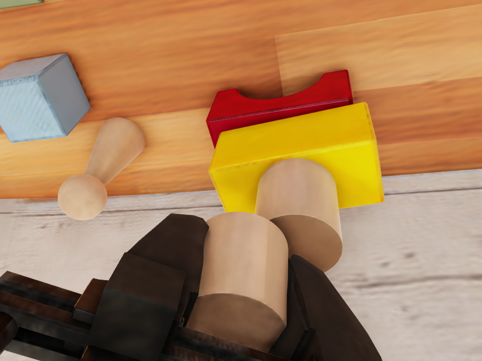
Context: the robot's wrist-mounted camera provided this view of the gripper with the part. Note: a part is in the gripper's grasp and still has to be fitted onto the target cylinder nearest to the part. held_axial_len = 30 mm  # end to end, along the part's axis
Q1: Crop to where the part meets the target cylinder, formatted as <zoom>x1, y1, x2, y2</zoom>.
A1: <zoom>60, 71, 350, 361</zoom>
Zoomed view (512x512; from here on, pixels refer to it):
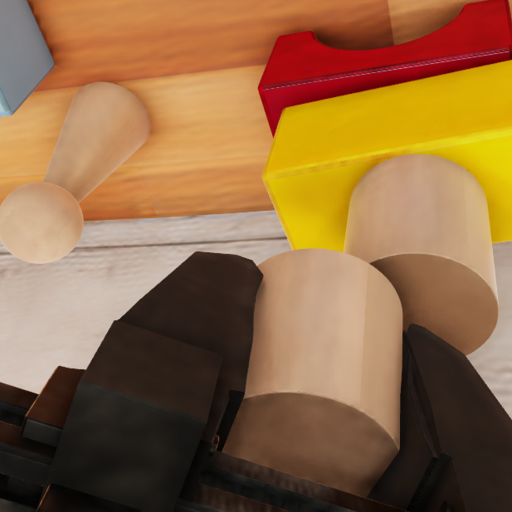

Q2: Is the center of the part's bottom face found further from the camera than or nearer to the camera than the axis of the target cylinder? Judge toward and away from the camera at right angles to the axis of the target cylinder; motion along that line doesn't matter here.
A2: nearer

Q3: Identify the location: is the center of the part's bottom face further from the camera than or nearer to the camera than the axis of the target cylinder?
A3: nearer

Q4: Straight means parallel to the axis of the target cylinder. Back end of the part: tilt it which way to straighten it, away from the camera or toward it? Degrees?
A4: Away from the camera, 3°

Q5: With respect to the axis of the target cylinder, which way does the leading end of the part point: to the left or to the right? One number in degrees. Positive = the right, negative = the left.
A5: -2

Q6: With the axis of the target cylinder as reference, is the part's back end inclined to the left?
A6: no

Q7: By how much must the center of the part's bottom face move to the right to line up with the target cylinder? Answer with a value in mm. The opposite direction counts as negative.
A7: 16.9

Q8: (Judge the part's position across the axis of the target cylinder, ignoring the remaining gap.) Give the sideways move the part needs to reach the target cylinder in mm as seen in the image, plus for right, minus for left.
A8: +16.9 mm
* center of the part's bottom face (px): (319, 312)
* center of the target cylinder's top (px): (416, 313)
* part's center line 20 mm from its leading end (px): (306, 403)
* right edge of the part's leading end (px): (402, 319)
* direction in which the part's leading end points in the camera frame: [0.10, -0.56, 0.82]
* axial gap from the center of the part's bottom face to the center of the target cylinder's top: 3.5 mm
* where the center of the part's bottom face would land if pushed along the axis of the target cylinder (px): (321, 297)
